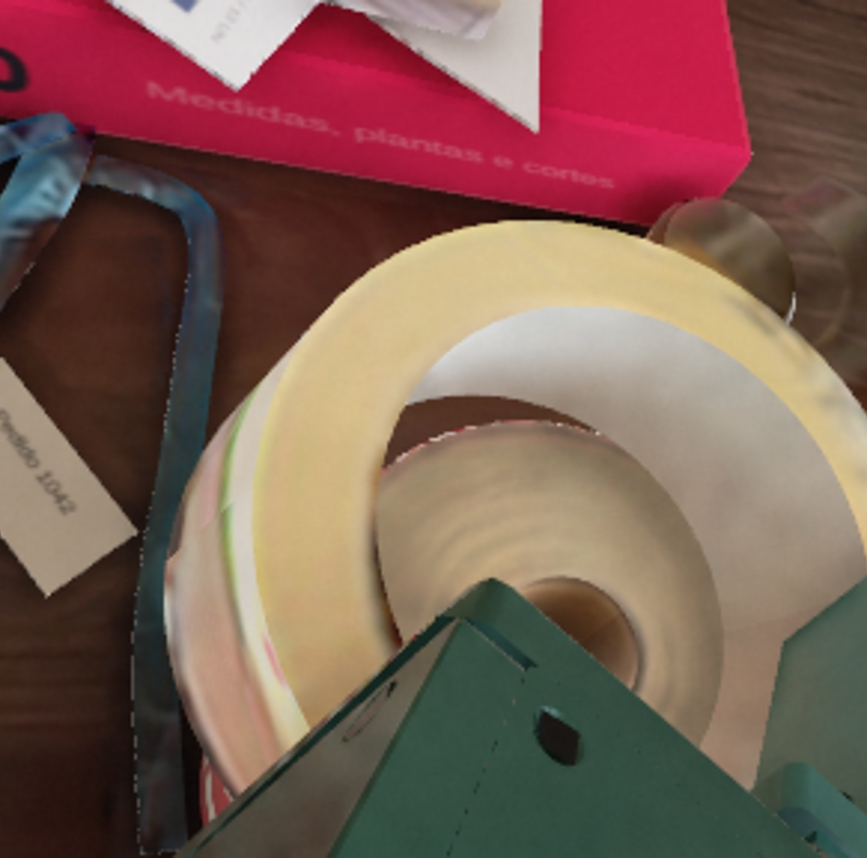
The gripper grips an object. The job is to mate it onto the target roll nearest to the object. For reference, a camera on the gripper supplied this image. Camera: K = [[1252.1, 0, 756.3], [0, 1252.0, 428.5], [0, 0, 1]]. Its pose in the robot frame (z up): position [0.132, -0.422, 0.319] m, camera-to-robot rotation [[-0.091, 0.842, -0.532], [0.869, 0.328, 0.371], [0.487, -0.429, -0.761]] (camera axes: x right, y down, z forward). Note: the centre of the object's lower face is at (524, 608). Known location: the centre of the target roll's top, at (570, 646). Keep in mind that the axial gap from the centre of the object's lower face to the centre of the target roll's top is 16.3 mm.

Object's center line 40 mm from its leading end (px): (657, 541)
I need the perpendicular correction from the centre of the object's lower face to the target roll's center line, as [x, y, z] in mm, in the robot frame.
[-2.6, 14.6, 0.0]
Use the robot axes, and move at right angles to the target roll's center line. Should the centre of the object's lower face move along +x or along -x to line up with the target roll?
-x
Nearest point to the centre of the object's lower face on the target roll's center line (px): (606, 618)
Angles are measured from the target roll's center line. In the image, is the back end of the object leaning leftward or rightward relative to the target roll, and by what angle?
Rightward, 9°
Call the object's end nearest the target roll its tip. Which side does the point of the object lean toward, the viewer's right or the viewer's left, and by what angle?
The viewer's left, 9°
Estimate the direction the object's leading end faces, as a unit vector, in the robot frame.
[-0.03, -0.16, -0.99]
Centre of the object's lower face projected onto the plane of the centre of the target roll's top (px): (492, 638)
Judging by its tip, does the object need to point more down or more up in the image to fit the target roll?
down
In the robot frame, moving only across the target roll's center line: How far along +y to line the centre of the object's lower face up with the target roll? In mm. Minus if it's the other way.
14.6
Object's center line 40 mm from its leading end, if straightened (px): (620, 519)
